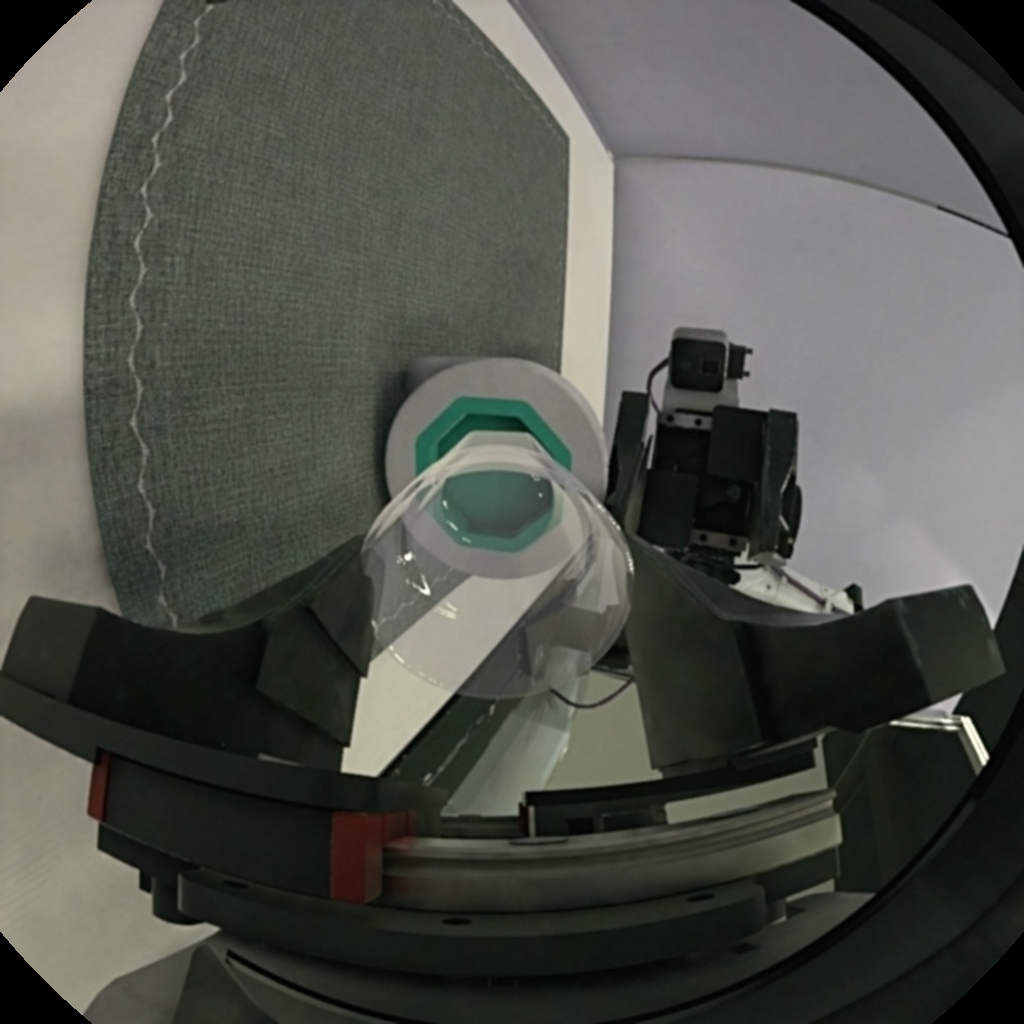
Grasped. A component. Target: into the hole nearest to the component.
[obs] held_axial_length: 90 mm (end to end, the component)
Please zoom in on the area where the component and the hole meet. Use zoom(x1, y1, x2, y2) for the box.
zoom(290, 290, 680, 680)
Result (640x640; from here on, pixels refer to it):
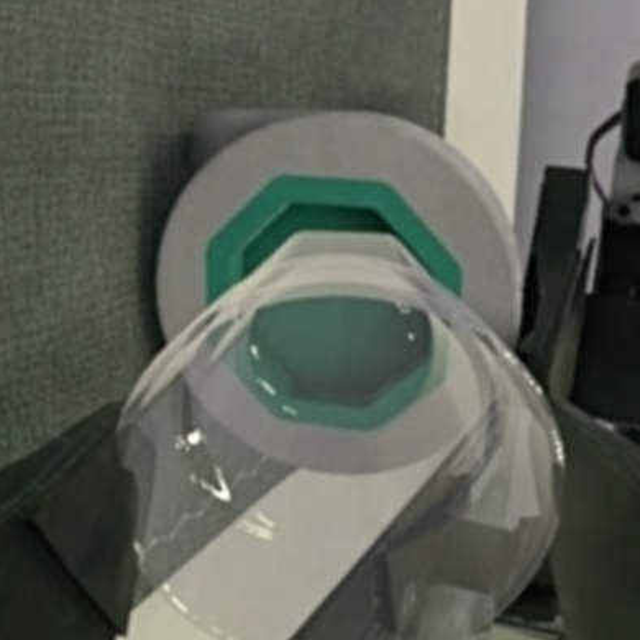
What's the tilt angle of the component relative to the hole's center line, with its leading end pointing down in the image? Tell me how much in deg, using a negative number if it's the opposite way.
0
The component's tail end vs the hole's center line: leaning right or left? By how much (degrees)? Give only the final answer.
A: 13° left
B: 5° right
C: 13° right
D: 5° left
C
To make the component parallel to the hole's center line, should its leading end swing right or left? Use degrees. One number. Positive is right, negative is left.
13
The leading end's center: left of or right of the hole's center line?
Right
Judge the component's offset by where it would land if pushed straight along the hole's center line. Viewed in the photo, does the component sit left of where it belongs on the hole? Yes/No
No
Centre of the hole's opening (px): (327, 308)
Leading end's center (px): (341, 338)
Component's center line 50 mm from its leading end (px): (339, 413)
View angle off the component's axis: 20°
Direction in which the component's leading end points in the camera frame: [-0.02, -0.37, 0.93]
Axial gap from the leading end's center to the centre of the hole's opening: 27.0 mm
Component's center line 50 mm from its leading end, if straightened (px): (290, 410)
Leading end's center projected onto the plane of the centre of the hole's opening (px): (361, 310)
